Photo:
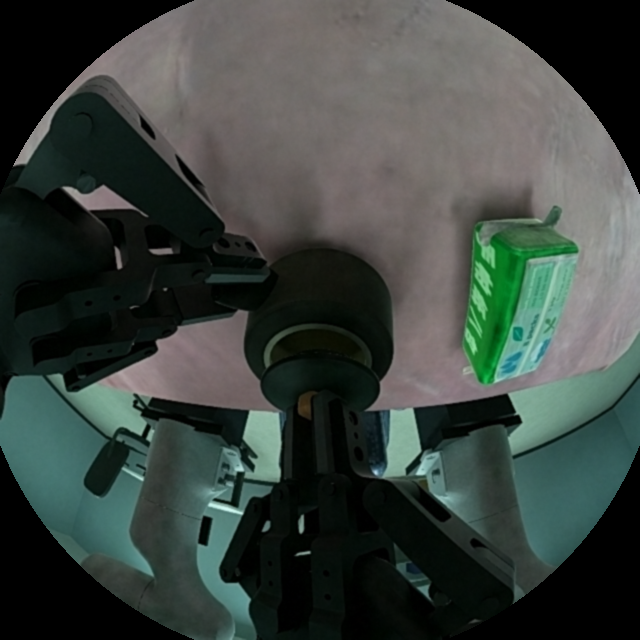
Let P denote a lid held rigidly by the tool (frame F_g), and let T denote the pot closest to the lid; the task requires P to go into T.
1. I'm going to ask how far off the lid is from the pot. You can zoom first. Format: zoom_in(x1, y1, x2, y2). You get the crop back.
zoom_in(260, 270, 430, 440)
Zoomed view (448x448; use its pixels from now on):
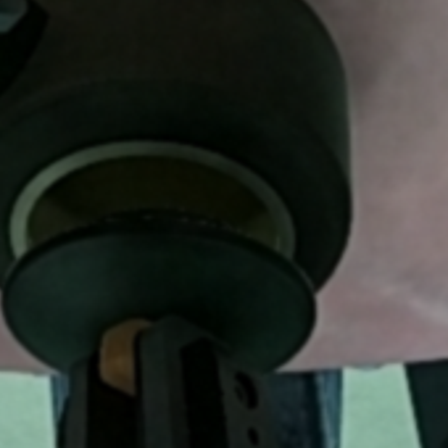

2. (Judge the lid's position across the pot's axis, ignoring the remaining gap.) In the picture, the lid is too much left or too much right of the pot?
Too much right

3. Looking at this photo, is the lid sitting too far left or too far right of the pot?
It's sitting too far right.

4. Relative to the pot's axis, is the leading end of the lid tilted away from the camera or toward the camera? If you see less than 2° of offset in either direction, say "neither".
Toward

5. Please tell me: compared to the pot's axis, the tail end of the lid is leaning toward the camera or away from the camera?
Away

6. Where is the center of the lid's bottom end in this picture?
(160, 275)

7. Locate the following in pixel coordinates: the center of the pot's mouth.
(151, 252)

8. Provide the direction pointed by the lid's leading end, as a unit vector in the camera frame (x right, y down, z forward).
[0.04, -0.65, 0.75]

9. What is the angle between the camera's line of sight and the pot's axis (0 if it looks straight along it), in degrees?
49°

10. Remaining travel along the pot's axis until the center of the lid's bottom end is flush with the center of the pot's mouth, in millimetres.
6.2 mm

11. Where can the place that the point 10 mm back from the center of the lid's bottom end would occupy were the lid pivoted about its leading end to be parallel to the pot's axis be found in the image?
(157, 315)

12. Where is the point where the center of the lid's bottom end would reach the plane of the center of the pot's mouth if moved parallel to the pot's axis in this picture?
(161, 252)

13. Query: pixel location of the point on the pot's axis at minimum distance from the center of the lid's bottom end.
(149, 275)
